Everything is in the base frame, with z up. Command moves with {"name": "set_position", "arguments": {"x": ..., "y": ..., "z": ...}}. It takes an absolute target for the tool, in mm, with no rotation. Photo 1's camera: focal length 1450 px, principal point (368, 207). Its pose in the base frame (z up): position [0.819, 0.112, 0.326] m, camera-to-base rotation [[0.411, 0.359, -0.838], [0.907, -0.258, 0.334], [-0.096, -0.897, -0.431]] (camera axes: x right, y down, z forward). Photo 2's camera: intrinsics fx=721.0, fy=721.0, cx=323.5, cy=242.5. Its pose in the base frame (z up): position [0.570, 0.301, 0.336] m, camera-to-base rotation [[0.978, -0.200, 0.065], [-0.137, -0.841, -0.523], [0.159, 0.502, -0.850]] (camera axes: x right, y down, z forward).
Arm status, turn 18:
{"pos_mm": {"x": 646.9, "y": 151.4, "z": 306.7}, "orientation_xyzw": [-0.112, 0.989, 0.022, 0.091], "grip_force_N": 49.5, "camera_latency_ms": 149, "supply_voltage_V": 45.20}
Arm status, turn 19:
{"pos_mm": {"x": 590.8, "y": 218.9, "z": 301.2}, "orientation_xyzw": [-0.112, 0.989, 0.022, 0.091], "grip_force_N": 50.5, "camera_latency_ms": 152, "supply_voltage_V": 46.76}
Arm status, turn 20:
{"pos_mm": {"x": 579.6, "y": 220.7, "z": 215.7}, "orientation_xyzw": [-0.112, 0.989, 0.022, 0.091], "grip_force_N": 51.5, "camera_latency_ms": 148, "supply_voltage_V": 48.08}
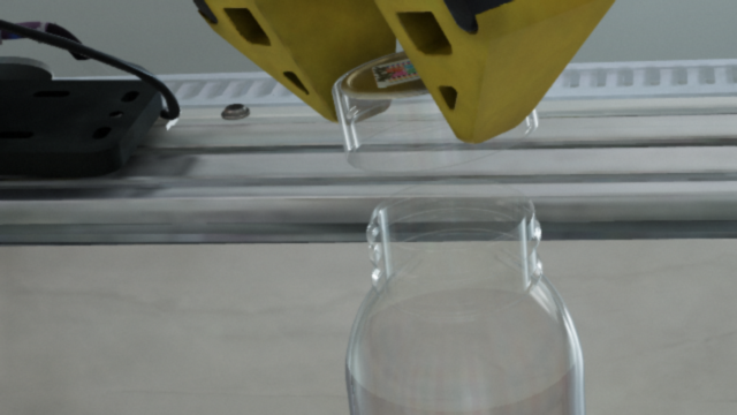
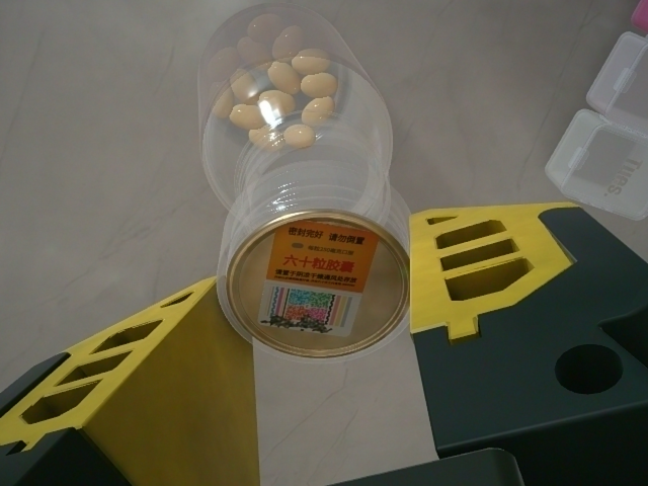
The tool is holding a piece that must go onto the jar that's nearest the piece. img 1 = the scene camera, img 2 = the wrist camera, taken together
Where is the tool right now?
{"x": 579.6, "y": 220.7, "z": 215.7}
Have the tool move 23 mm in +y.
{"name": "set_position", "arguments": {"x": 579.6, "y": 243.7, "z": 215.7}}
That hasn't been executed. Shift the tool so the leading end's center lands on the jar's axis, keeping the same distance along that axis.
{"name": "set_position", "arguments": {"x": 581.6, "y": 220.5, "z": 215.7}}
